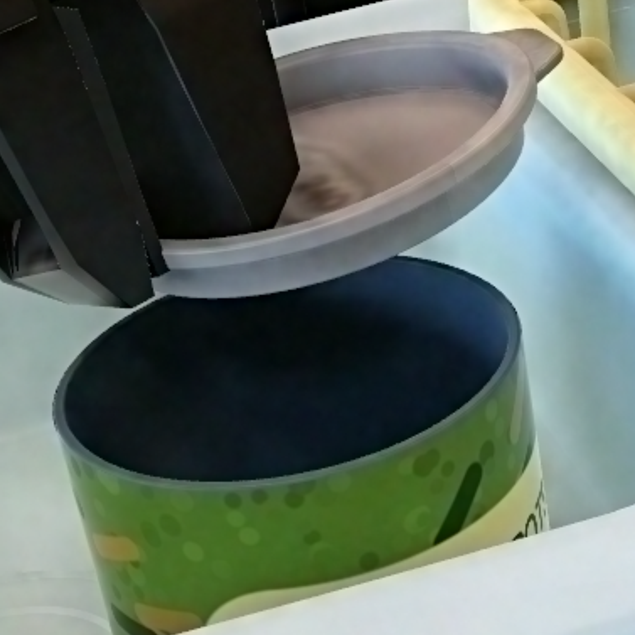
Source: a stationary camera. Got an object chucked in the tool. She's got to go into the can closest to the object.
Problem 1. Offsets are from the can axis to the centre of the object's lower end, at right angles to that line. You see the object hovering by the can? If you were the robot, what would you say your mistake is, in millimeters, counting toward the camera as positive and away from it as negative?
-23.9 mm
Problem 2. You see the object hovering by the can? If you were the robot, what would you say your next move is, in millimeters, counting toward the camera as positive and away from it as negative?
+23.9 mm
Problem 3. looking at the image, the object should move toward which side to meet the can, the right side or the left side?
the left side
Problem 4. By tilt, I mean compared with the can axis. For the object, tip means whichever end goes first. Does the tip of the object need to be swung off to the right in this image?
No.
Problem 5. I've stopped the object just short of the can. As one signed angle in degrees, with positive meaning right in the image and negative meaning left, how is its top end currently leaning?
-7°
